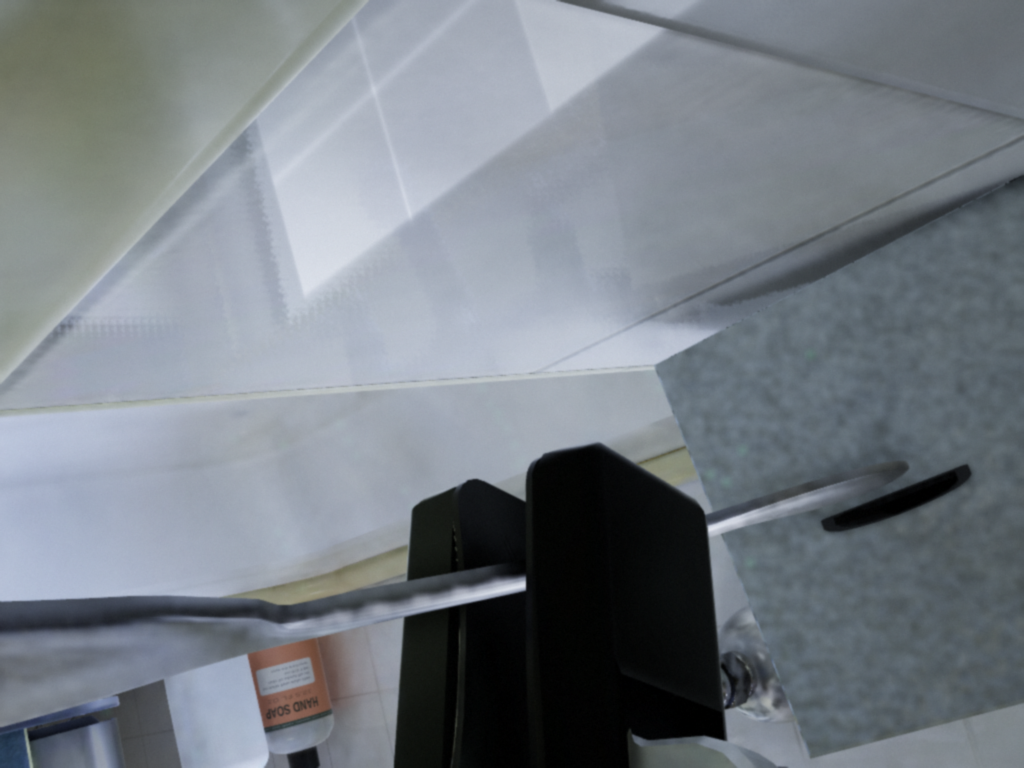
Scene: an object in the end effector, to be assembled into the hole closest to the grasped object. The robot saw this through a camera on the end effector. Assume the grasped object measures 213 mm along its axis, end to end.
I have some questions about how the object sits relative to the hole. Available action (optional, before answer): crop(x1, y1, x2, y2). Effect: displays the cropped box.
crop(584, 250, 1024, 690)
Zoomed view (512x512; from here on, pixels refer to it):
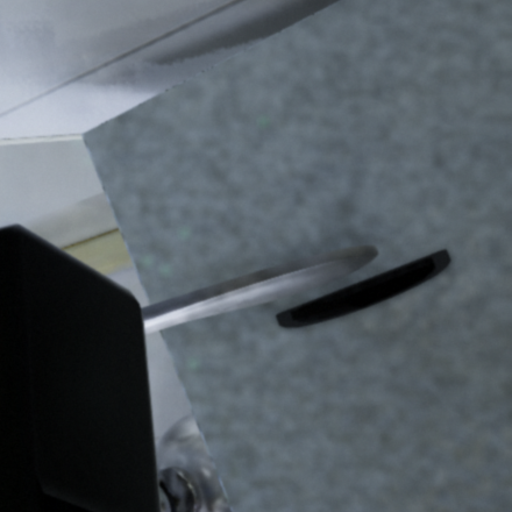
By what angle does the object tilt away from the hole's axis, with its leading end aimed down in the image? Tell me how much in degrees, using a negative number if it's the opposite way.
+0.9
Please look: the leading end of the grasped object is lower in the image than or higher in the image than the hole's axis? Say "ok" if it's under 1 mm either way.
higher
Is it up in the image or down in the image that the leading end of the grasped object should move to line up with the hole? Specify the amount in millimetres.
down, 3.7 mm
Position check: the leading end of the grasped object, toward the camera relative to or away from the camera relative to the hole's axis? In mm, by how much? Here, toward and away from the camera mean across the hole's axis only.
away, 2.7 mm
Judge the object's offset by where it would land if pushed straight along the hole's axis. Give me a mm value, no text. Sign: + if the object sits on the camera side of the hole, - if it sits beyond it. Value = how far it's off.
-2.7
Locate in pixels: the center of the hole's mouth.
(362, 295)
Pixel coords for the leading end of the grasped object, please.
(333, 275)
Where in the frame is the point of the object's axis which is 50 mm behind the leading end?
(189, 298)
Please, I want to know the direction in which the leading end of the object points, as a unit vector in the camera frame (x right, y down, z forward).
[0.59, 0.02, 0.81]
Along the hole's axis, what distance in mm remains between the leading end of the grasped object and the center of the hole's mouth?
1.7 mm
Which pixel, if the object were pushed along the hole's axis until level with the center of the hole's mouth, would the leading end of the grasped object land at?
(337, 274)
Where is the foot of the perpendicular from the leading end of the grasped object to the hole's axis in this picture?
(359, 295)
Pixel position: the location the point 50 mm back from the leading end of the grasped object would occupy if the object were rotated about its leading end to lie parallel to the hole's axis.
(193, 304)
